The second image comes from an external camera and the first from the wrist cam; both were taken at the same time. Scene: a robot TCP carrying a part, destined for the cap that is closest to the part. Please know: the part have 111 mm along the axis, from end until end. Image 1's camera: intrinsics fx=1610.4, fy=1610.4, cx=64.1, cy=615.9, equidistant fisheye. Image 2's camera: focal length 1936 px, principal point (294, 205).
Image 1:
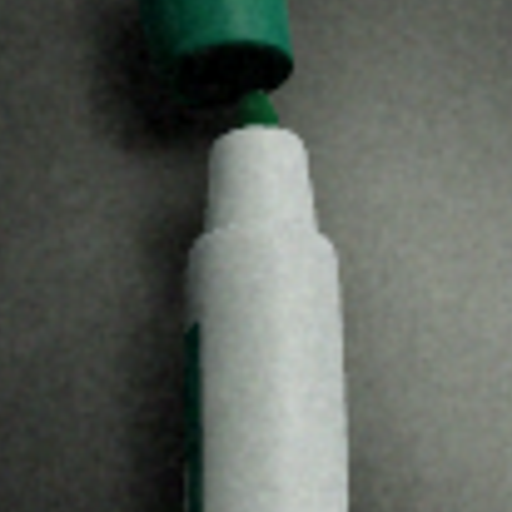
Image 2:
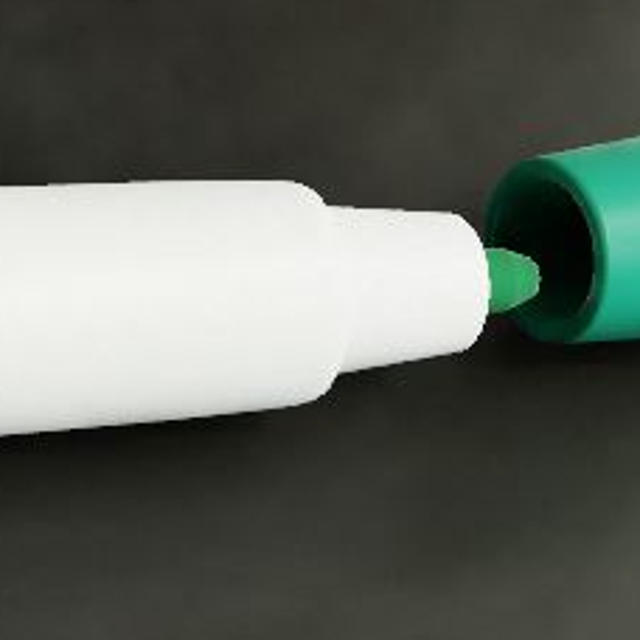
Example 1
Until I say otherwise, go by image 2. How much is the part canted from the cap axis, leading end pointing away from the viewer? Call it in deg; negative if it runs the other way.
-4.3
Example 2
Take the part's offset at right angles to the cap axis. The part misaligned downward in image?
Yes
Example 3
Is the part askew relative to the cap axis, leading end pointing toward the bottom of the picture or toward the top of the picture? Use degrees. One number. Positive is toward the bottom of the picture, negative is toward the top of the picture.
3.5
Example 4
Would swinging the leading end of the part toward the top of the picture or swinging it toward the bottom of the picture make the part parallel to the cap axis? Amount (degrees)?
up, 3.5°
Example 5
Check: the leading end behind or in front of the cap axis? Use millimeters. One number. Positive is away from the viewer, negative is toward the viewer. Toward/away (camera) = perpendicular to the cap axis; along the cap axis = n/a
-2.5
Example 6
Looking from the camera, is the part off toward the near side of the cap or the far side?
Near side
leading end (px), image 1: (256, 96)
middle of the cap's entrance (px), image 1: (226, 76)
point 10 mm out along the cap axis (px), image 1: (236, 147)
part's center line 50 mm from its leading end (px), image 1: (266, 494)
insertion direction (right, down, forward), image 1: [-0.08, -0.97, 0.21]
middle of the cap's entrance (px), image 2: (541, 251)
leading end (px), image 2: (530, 277)
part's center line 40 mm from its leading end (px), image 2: (66, 306)
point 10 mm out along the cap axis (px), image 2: (443, 264)
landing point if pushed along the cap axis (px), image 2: (562, 273)
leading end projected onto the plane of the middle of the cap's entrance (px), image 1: (252, 73)
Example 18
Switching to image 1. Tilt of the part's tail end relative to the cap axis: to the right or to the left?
left
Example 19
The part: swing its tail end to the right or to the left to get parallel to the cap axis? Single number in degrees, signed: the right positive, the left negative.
5.5
